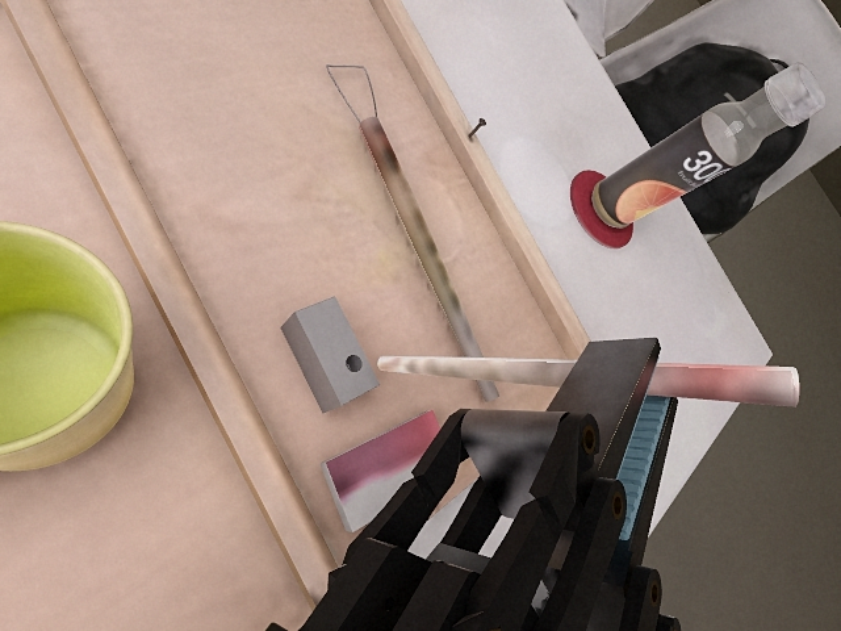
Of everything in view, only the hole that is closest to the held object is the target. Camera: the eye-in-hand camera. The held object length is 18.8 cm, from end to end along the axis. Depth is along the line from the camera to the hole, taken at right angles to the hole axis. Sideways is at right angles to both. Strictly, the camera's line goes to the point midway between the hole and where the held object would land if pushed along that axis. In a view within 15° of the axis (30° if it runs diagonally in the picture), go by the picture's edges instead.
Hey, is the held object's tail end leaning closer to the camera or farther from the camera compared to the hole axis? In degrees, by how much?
4° farther

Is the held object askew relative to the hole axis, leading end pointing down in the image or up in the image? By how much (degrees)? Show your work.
Leading end at [383, 363]
50 mm back along its center line: [445, 366]
If it were straight, that would be at [427, 340]
The difference has a component of 32.0 px down in the image
At about 2.06 px/mm, that's 32.0 / 2.06 = 15.5 mm
Its tail end leans asin(15.5 / 50) = 18° that way, so its leading end points up in the image
Final answer: 18° up

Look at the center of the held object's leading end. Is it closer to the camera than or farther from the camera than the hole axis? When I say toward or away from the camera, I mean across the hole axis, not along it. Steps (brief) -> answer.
Leading end at [383, 363], hole at [354, 363]
Gap along the axis ≈ 13.9 mm
Pushed straight in, it lands at [373, 368]
Its miss has a component of 14.8 px farther from the camera
Scale that way ≈ 1.55 px/mm
Offset = 14.8 / 1.55 = 9.5 mm
Final answer: farther

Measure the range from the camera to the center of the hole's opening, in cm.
28.5 cm

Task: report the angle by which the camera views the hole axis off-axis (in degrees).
25

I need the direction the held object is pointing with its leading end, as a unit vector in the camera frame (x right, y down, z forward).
[-0.66, 0.04, 0.75]

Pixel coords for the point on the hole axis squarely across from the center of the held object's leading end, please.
[363, 357]
